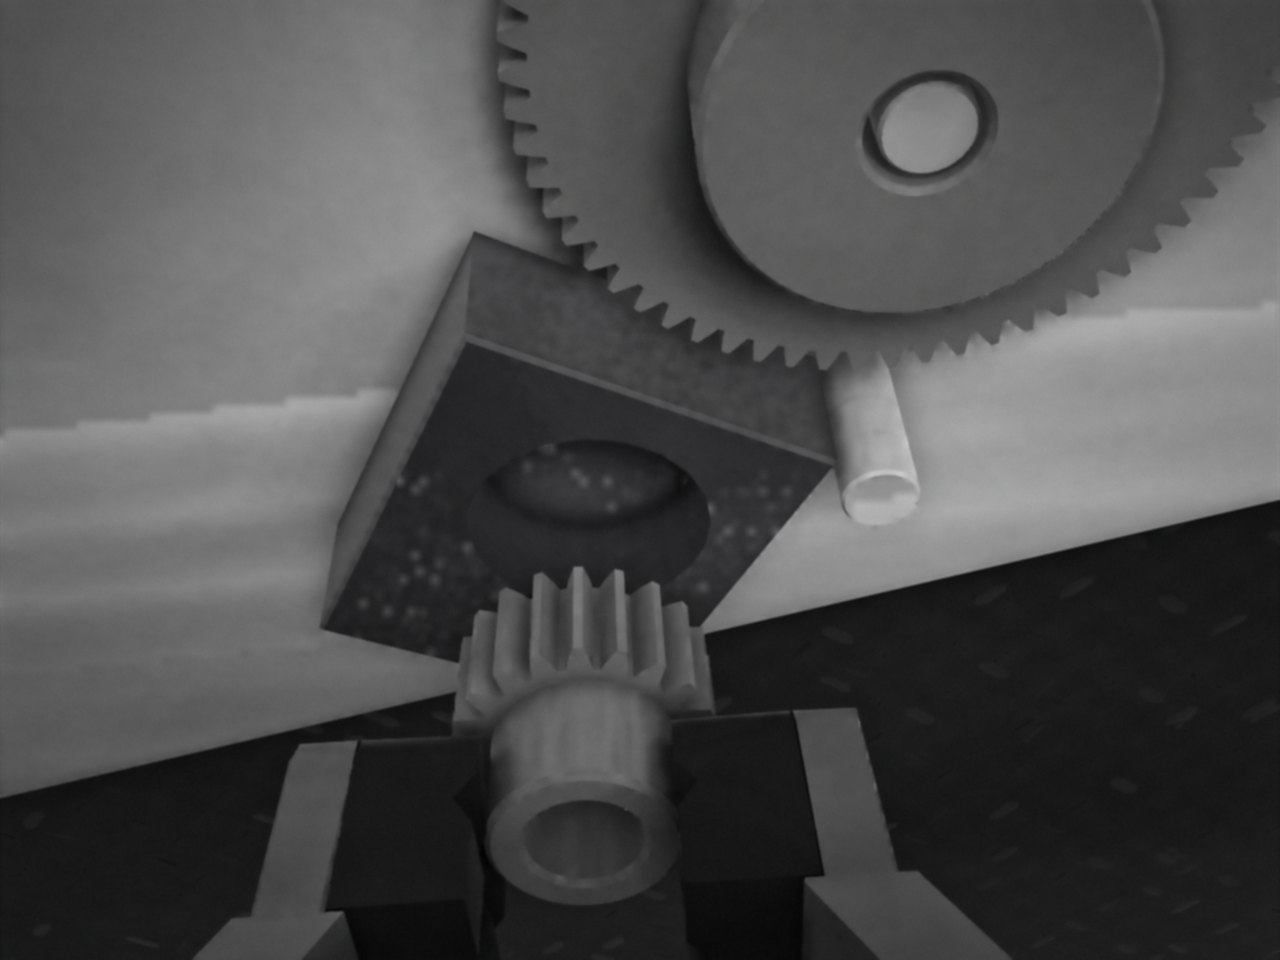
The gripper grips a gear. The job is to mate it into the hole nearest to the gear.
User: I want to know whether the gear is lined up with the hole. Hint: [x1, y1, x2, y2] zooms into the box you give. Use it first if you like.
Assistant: [160, 250, 870, 960]
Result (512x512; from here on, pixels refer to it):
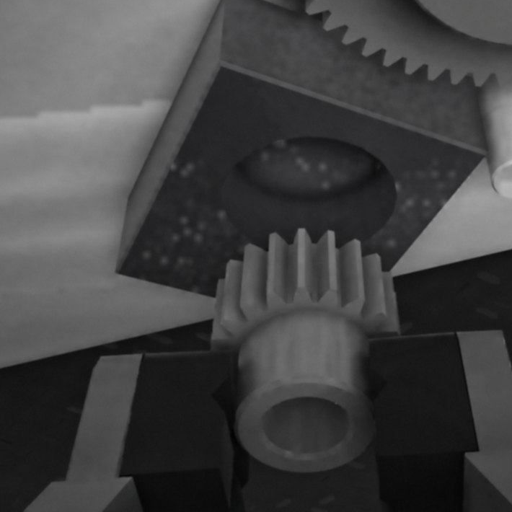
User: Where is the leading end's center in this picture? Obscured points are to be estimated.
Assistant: [306, 298]
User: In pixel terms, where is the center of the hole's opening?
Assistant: [309, 199]
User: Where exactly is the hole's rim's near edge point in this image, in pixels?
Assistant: [309, 136]
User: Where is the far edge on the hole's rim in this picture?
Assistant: [310, 254]
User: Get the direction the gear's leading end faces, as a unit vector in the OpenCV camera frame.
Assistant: [-0.04, -0.57, 0.82]
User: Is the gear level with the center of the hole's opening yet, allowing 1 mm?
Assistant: no
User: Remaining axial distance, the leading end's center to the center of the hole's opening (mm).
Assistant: 16.7 mm
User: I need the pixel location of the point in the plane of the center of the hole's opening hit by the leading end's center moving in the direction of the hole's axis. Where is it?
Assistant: [305, 200]
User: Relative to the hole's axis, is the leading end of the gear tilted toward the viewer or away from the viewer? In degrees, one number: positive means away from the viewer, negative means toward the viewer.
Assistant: 11
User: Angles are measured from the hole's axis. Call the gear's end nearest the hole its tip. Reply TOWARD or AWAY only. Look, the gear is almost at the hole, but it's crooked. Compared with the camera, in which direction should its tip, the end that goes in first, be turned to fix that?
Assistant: TOWARD
